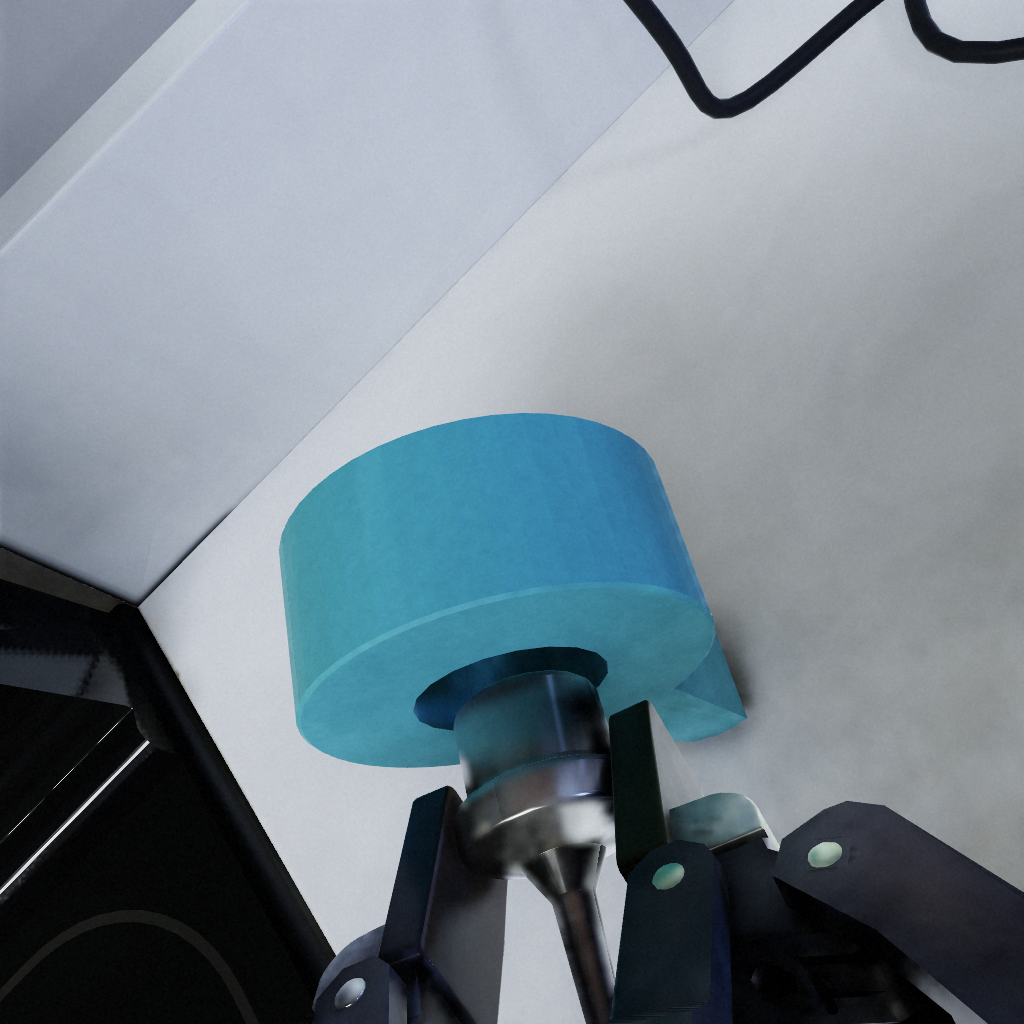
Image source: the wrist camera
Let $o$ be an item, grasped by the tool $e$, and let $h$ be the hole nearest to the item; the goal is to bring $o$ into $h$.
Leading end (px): [524, 706]
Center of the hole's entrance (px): [512, 691]
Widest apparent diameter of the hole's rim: 198 px
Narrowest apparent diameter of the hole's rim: 71 px
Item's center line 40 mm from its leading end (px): [585, 944]
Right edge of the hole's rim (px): [608, 667]
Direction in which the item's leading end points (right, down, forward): [-0.22, -0.75, 0.62]
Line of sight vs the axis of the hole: 69°
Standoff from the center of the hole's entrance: 2 mm
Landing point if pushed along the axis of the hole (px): [521, 694]
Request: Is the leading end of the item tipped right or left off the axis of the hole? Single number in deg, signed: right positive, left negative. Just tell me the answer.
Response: -1
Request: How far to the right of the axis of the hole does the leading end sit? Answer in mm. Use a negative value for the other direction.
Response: 2
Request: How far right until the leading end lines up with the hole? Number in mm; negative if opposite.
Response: -2
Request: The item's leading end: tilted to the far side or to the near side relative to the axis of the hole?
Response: Far side
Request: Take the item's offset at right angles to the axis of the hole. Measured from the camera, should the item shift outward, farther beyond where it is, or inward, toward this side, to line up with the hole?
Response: Inward
